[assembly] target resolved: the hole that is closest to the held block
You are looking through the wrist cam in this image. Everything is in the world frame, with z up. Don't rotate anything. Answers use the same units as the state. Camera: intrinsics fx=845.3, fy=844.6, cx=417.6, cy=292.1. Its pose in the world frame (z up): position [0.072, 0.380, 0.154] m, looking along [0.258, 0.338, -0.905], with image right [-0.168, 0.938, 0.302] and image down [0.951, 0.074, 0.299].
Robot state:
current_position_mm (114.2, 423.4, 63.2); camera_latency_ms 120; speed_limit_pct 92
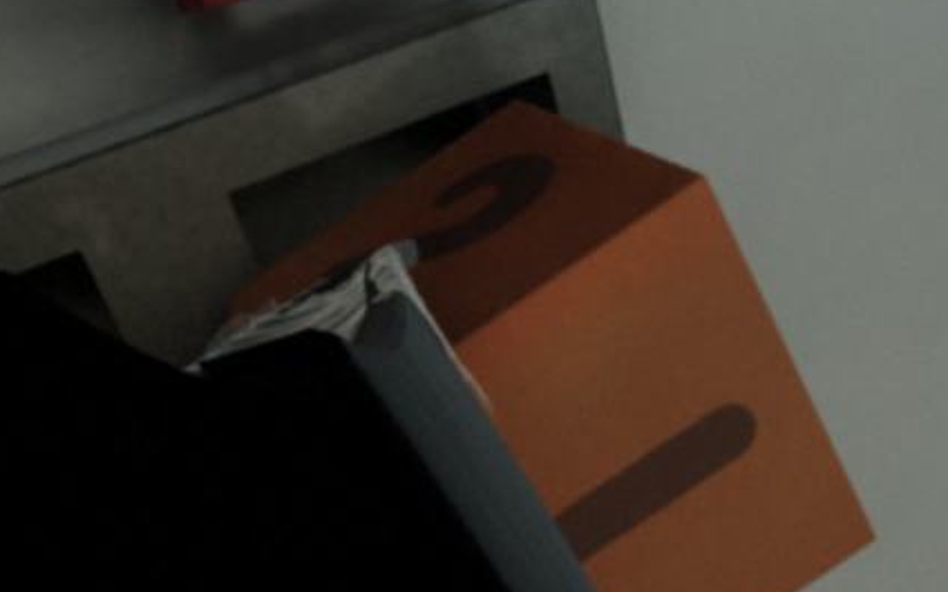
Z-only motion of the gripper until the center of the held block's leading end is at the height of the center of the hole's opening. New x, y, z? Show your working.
Now at (114.2, 423.4, 63.2)
Move by (0.0, 0.0, -6.3)
x: 114.2 + 0.0 = 114.2
y: 423.4 + 0.0 = 423.4
z: 63.2 - 6.3 = 56.9
Answer: (114.2, 423.4, 56.9)

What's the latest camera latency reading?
120 ms
